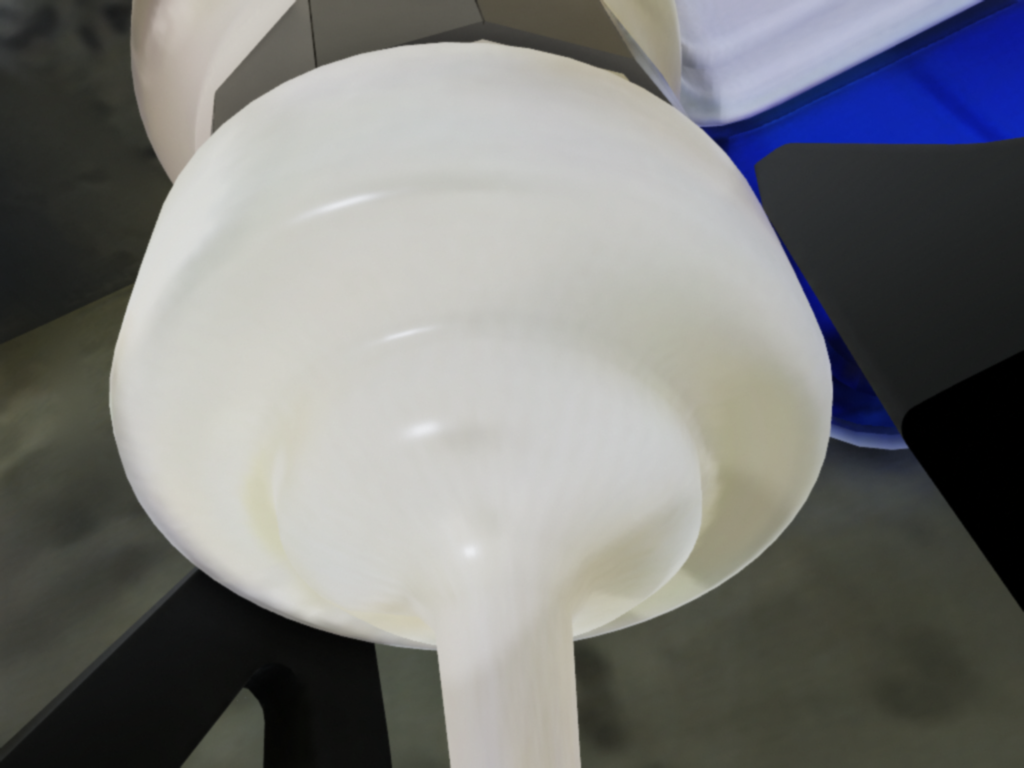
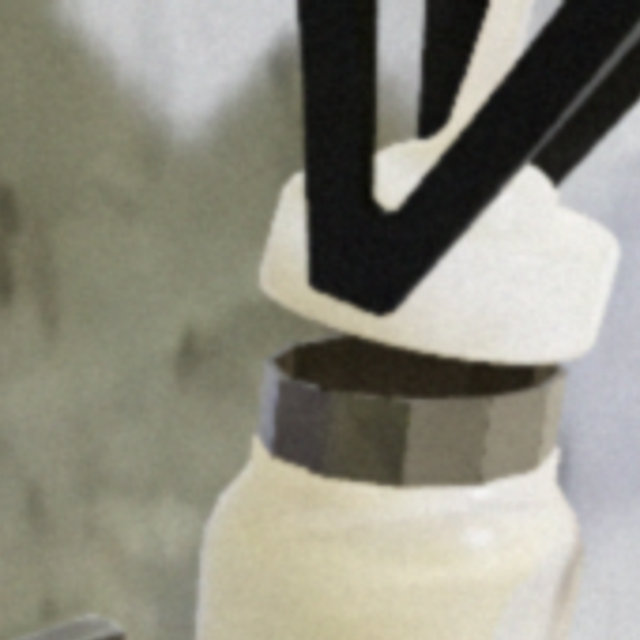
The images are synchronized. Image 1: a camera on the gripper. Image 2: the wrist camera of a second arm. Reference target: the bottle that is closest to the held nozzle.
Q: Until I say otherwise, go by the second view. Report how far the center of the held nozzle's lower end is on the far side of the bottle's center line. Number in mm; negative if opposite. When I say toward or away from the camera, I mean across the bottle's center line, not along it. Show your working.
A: The second view: leading end at [423, 314], bottle at [413, 364]
The first view: leading end at [479, 337], bottle at [470, 276]
Let g be the gap along the axis, d the offset away from the second view's camera, and s the offset to the right in the second view
s ≈ 0.6 mm
In the second view it looks 8.1 mm out along the axis: 0.97 g + 0.22 d = 8.1
In the first view it looks -0.7 mm across the axis (right is positive): -0.7 d - 0.72 s = -0.7
Solving: g = 8.3 mm, d = 0.4 mm
=> 0.4
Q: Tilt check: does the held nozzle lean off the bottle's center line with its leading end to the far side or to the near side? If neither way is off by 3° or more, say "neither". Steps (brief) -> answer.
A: If it were straight, the held nozzle would be seen about 78° from end-on
It's seen about 78° from end-on
Its tail end leans 78 - 78 = 0°
=> neither
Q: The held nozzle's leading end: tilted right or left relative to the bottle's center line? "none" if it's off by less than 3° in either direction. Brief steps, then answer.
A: Leading end at [423, 314]
30 mm back along its center line: [476, 125]
If it were straight, that would be at [447, 123]
The difference has a component of 29.2 px right
At about 6.36 px/mm, that's 29.2 / 6.36 = 4.6 mm
Its tail end leans asin(4.6 / 30) = 9° that way, so its leading end points left
=> left
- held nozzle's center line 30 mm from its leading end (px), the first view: [506, 634]
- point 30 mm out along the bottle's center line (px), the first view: [540, 541]
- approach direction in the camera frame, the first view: [-0.21, -0.74, 0.64]
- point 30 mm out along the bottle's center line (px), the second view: [436, 177]
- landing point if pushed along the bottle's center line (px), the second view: [416, 364]
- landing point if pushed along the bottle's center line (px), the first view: [463, 277]
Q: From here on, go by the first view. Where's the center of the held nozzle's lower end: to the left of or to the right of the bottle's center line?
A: left
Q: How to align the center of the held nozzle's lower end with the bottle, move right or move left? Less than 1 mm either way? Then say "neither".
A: neither
